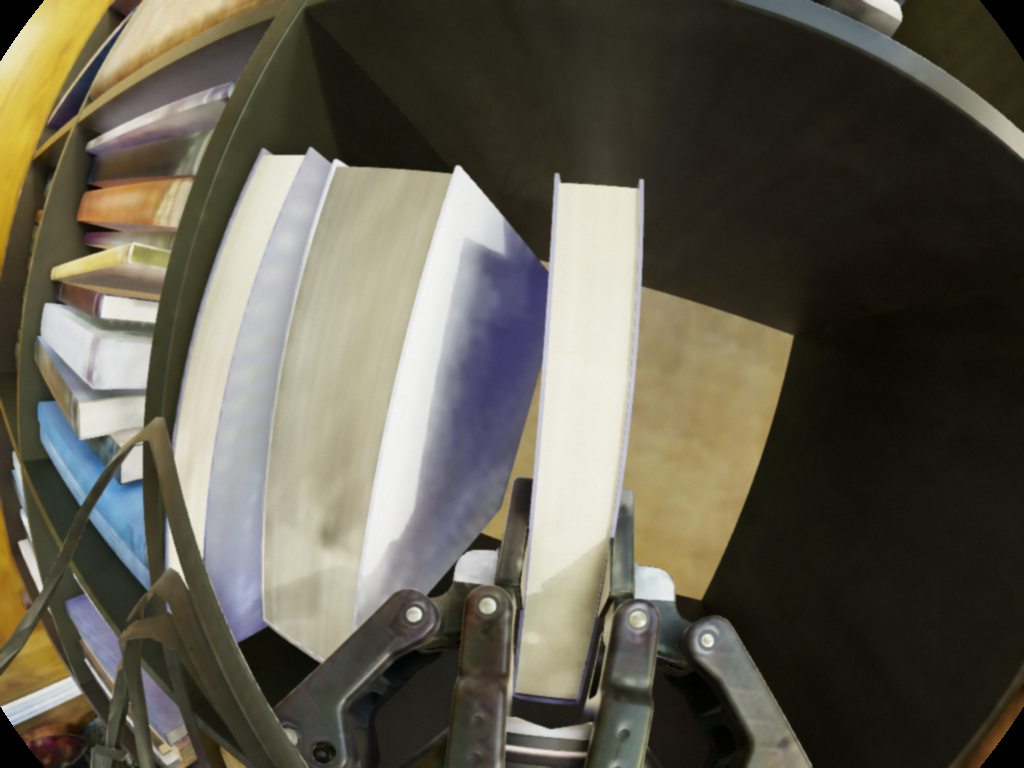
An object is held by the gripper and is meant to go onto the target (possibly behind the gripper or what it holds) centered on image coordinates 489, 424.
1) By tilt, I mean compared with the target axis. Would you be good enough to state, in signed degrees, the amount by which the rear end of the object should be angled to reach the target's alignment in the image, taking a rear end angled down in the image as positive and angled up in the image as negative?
+11.9°
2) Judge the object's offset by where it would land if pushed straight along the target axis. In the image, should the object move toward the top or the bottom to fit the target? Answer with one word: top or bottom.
bottom
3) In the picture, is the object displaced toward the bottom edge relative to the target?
No
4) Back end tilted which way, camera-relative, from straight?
Away from the camera.
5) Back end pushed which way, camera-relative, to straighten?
Toward the camera.
